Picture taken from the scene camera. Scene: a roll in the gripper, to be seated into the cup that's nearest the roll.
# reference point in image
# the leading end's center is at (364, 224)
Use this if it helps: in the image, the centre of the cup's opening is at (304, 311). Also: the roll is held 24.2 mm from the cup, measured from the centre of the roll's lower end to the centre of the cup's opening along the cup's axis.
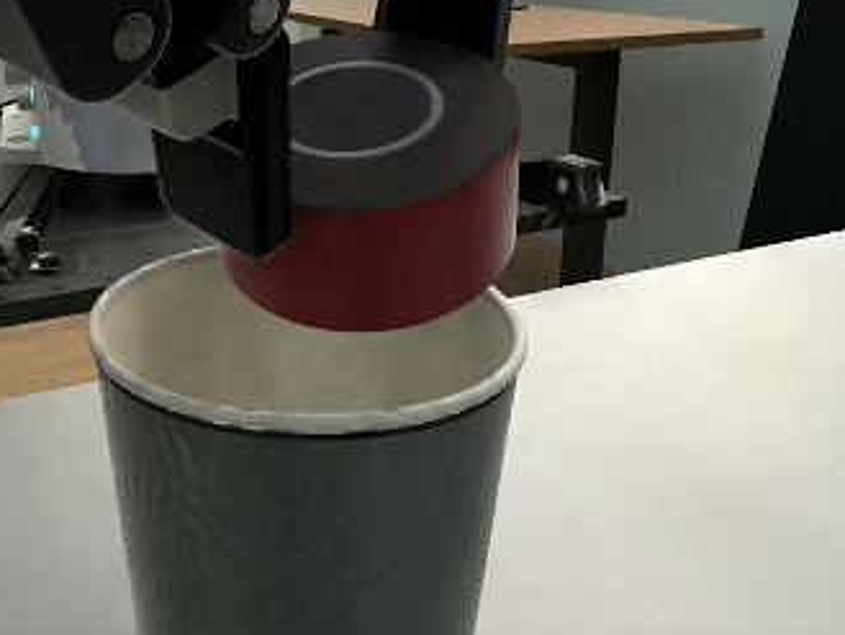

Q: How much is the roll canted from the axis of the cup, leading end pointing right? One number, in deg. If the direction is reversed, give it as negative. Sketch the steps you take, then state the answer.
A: Leading end at (364, 224)
20 mm back along its center line: (356, 133)
If it were straight, that would be at (366, 115)
The difference has a component of 11.2 px left
At about 5.88 px/mm, that's 11.2 / 5.88 = 1.9 mm
Its back end leans asin(1.9 / 20) = 5° that way, so its leading end points right
=> 5
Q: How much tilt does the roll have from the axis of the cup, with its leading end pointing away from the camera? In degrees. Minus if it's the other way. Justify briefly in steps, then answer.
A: If it were straight, the roll would be seen about 72° from end-on
It's seen about 50° from end-on
Its back end leans 72 - 50 = 22° towards the camera, so its leading end points away from the camera
=> 22
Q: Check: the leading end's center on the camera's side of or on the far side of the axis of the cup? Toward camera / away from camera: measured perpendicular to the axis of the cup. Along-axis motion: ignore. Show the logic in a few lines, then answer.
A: Leading end at (364, 224), cup at (304, 311)
Gap along the axis ≈ 24.2 mm
Pushed straight in, it lands at (361, 348)
Its miss has a component of 34.4 px towards the camera
Scale that way ≈ 2.19 px/mm
Offset = 34.4 / 2.19 = 15.7 mm
=> camera's side
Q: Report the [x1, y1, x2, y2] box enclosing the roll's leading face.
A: [219, 141, 515, 334]
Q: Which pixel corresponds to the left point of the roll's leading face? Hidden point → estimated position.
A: (219, 231)
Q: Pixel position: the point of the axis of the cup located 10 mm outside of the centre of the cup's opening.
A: (304, 265)
